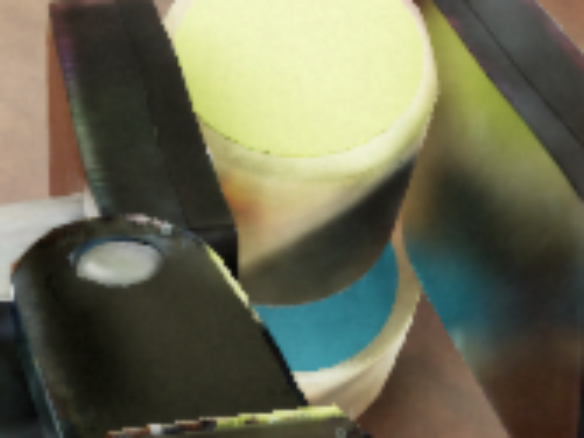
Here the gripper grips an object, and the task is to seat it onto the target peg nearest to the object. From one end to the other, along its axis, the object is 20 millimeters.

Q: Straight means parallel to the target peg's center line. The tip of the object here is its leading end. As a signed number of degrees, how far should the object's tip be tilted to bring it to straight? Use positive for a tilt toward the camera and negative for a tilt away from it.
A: -9.0°
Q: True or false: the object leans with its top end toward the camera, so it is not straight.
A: False
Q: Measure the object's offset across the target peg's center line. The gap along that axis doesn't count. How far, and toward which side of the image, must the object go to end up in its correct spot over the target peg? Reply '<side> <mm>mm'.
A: right 3.6mm
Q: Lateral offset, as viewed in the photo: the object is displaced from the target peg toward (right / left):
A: Left
